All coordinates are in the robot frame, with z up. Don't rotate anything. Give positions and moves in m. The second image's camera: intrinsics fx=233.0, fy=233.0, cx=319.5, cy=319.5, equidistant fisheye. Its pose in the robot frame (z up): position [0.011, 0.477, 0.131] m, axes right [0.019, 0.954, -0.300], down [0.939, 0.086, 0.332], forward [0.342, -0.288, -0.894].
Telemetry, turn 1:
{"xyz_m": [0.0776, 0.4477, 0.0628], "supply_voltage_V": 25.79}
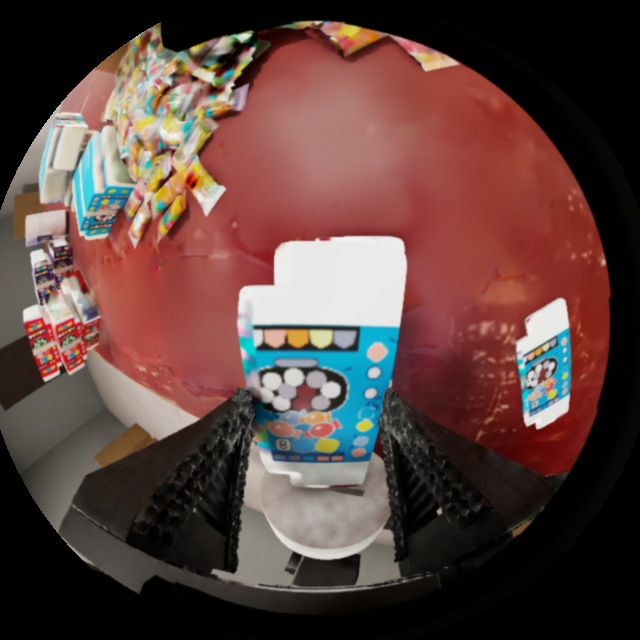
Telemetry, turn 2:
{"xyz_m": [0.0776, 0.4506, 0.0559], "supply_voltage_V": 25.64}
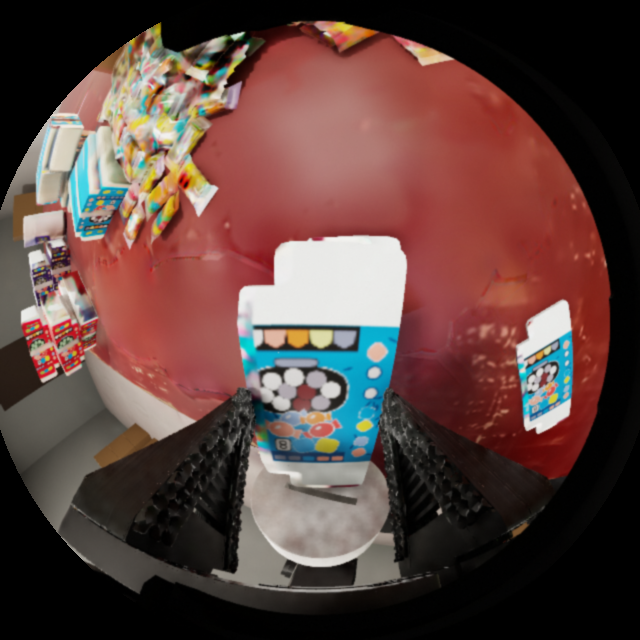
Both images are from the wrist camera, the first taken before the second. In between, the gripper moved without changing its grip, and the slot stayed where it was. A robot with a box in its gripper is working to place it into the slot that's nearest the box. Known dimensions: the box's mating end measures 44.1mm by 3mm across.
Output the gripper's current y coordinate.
0.4506 m
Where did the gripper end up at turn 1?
[0.0776, 0.4477, 0.0628]
